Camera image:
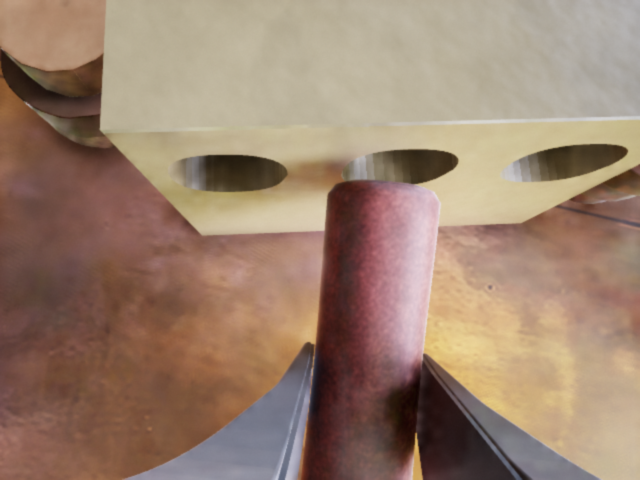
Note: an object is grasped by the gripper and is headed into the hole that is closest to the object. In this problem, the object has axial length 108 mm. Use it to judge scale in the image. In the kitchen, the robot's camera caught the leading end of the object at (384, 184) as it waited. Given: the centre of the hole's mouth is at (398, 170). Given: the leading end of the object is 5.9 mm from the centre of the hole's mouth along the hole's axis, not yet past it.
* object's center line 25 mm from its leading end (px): (375, 269)
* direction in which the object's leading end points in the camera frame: [0.09, -1.00, -0.03]
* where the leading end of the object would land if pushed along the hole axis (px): (382, 165)
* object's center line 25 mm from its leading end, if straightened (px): (391, 269)
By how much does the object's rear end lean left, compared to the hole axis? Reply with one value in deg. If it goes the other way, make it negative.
+10
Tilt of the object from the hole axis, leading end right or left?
right
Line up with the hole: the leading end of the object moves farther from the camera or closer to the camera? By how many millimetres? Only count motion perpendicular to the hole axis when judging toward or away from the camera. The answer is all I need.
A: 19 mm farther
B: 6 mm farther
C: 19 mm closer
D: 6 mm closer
B
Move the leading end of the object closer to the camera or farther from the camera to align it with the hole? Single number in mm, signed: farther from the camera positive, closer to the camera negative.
+6
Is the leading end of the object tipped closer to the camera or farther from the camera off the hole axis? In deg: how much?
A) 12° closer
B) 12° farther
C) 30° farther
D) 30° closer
A
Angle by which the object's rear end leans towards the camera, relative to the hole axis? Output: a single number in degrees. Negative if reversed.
-12
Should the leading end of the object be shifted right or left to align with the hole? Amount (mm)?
5 mm right
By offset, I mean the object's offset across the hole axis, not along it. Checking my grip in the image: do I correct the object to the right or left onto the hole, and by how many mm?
Right, 5 mm
